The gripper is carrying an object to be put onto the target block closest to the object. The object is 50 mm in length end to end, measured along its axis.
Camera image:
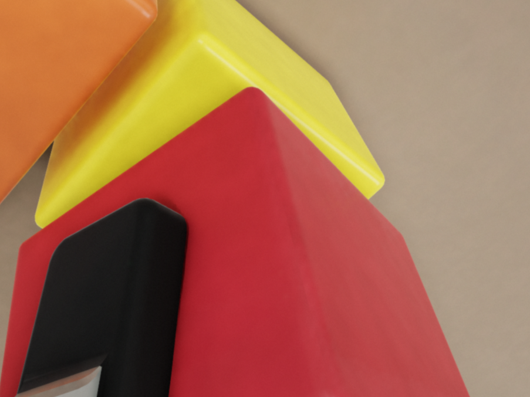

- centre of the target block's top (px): (217, 204)
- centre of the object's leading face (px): (223, 236)
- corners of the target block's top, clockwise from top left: (201, 29), (391, 184), (228, 331), (29, 226)
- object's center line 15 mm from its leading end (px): (234, 307)
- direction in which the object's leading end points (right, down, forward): [-0.18, -0.70, 0.69]
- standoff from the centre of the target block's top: 10.1 mm
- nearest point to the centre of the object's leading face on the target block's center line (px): (222, 236)
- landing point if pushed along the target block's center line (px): (218, 204)
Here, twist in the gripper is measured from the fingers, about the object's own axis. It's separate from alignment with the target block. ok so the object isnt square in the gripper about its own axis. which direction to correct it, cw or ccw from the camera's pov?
ccw
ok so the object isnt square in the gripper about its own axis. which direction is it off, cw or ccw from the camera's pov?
cw
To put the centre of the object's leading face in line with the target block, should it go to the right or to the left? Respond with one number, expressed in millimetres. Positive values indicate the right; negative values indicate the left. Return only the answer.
-0.3
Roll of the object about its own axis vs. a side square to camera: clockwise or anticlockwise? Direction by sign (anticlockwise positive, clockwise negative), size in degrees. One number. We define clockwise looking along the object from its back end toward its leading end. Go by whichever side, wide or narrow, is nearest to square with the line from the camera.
33
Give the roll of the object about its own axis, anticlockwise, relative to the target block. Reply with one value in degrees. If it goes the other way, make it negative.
-9
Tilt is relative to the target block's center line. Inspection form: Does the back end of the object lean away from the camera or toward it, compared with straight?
The back end leans 12° away from the camera.
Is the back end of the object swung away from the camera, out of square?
Yes
